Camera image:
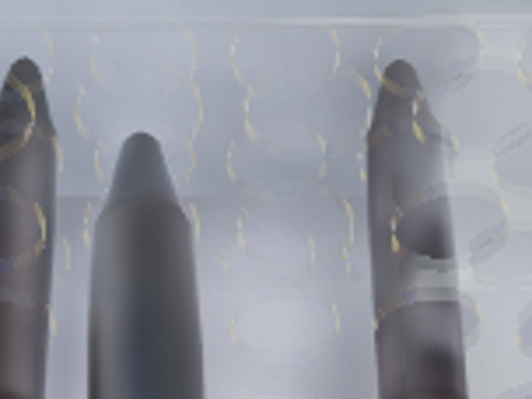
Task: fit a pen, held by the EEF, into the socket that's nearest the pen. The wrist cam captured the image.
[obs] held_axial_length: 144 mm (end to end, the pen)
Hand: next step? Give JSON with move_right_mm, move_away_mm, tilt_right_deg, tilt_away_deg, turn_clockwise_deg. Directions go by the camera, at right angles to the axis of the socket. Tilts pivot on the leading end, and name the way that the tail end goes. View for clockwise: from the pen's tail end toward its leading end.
{"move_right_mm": -0.2, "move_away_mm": -1.7, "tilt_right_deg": -1, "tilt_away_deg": 0, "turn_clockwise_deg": 0}
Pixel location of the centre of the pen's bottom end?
(140, 139)
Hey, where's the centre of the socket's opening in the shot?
(138, 117)
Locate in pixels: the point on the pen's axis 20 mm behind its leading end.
(143, 287)
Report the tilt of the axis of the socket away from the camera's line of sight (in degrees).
43
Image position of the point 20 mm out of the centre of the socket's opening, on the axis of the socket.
(137, 265)
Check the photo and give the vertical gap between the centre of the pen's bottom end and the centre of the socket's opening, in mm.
1.4
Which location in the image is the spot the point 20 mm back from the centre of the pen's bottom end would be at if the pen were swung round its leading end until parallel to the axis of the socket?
(139, 288)
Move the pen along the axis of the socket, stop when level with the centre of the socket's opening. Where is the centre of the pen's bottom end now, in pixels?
(140, 129)
